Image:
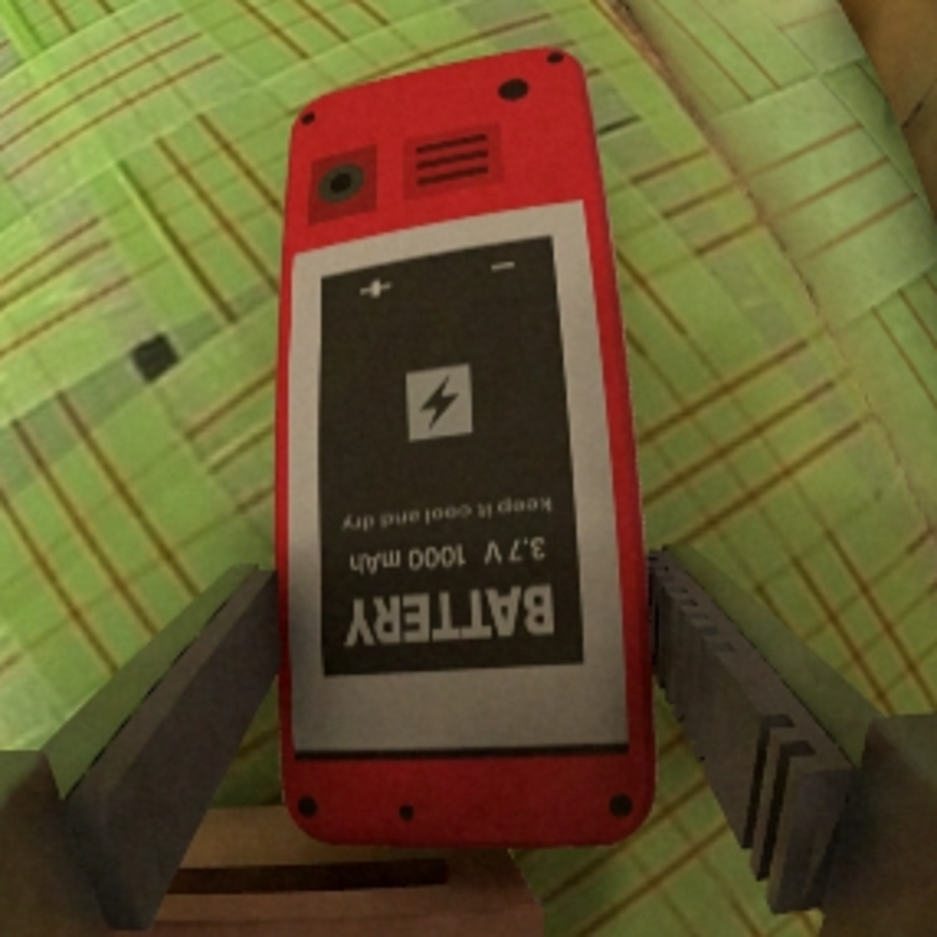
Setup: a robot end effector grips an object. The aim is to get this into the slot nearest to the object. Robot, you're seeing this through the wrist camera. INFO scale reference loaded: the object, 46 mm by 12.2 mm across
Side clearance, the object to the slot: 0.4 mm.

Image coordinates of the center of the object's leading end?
(470, 840)
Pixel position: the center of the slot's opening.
(262, 878)
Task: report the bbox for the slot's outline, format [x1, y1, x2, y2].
[73, 856, 451, 893]
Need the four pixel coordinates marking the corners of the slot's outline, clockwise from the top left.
(73, 893), (109, 867), (446, 856), (451, 884)
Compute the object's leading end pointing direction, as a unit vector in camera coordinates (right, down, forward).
[0.04, 1.00, -0.06]
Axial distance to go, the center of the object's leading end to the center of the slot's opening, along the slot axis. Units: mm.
3.6 mm
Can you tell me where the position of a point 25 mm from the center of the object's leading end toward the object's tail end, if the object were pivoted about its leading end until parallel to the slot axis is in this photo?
(458, 638)
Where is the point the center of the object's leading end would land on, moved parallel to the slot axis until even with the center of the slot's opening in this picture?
(472, 868)
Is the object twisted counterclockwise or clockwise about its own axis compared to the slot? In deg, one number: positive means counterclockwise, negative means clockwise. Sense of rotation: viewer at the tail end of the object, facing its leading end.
-19
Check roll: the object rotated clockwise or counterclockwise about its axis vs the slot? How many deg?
Clockwise, 19 degrees
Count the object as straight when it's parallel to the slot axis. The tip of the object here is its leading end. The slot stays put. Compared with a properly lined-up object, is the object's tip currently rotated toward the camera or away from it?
The tip is rotated 3° toward the camera.
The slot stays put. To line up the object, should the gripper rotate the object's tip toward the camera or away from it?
Rotate the tip 3° away from the camera.
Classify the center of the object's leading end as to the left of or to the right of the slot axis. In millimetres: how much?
Right, 26.2 mm
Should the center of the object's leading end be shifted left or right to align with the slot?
Left
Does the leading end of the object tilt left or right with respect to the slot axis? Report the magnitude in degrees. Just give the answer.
Left, 1 degree
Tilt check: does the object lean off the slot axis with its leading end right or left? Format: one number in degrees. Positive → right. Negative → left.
-1
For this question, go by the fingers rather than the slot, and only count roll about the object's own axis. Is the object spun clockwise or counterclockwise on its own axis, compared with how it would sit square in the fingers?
Clockwise
